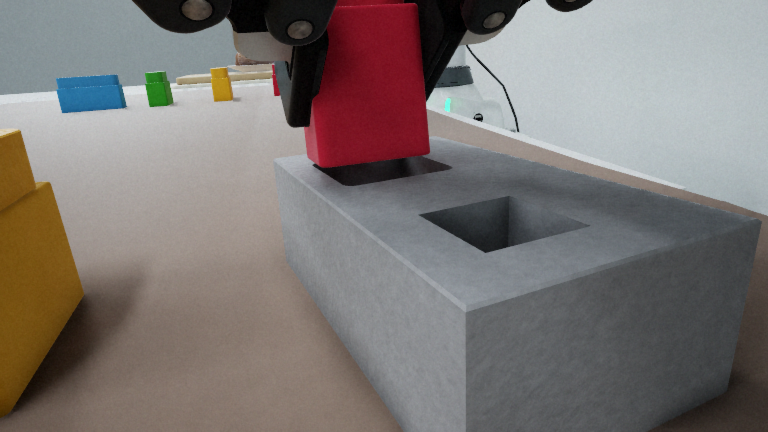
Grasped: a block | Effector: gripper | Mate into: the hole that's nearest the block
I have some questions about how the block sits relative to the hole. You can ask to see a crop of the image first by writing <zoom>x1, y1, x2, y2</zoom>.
<zoom>210, 0, 480, 270</zoom>
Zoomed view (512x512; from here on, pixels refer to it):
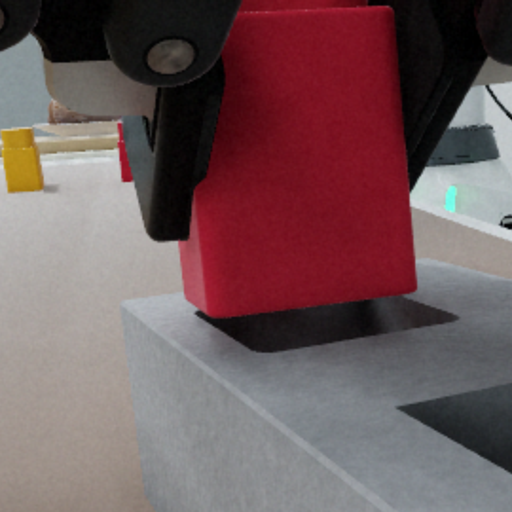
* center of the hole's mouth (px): [321, 314]
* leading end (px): [294, 296]
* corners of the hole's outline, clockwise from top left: [189, 310], [367, 284], [468, 319], [259, 355]
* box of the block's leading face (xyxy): [182, 278, 424, 320]
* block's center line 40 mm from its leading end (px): [265, 19]
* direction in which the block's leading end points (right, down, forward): [0.09, 0.97, 0.23]
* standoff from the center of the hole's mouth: 3.4 mm
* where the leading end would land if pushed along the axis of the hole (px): [295, 318]
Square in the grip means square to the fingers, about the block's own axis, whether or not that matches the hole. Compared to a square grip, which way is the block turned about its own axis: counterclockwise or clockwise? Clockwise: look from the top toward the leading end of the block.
clockwise
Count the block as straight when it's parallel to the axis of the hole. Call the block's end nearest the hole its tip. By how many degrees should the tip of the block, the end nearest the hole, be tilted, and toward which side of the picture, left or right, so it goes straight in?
2° to the left
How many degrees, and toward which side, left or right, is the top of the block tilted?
2 degrees, left
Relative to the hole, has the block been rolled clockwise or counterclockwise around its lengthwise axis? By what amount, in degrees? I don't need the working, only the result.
clockwise, 8 degrees
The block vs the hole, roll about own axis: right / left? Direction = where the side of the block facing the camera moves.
left
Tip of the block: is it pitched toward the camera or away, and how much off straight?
Toward, 5°
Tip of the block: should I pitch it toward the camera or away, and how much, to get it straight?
Away, 5°
